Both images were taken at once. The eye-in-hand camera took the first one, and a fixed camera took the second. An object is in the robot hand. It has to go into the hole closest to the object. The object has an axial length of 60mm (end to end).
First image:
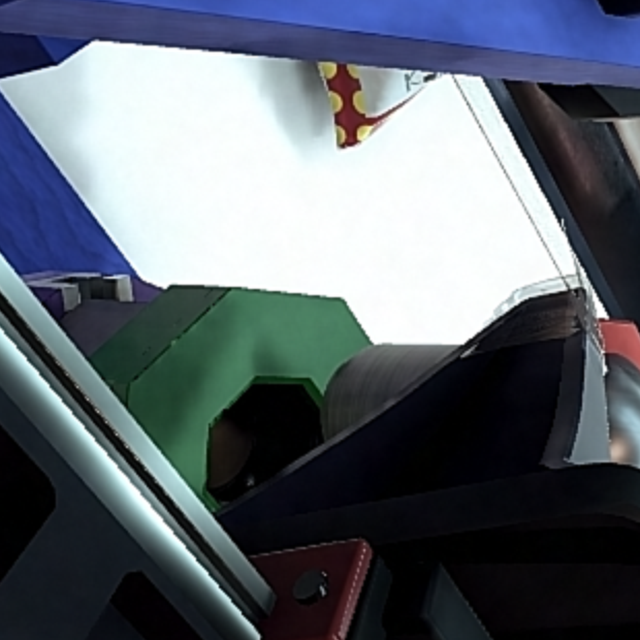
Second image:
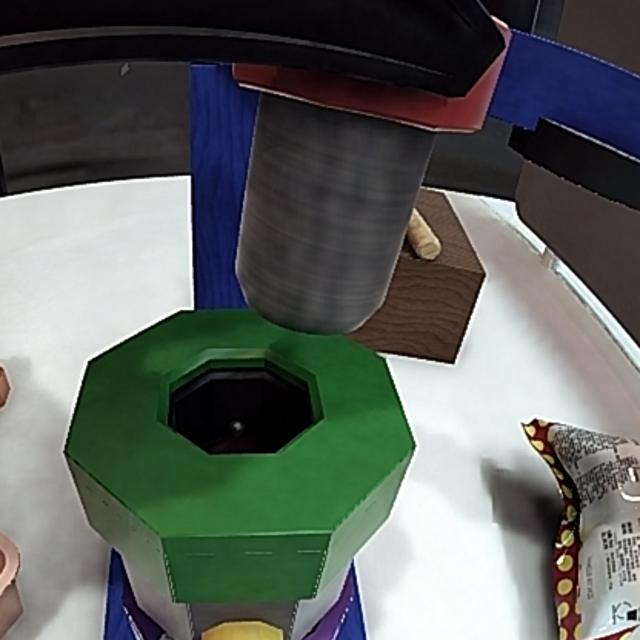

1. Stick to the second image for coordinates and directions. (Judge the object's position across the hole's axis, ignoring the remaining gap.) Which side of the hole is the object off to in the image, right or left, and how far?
Right, 10.3 mm
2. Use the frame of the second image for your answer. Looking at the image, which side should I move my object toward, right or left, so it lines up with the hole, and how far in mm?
Left, 10.3 mm
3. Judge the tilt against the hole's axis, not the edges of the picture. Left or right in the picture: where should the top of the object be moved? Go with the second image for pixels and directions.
Left
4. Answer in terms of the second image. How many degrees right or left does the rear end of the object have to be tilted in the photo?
4.9° left.
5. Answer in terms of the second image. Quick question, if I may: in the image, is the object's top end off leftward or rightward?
It is off 4.9° rightward.
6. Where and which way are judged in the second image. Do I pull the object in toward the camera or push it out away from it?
Pull it in toward the camera, 4.9 mm.
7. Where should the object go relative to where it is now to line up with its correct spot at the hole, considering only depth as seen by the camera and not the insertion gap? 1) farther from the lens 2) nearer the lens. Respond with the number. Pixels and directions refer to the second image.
2
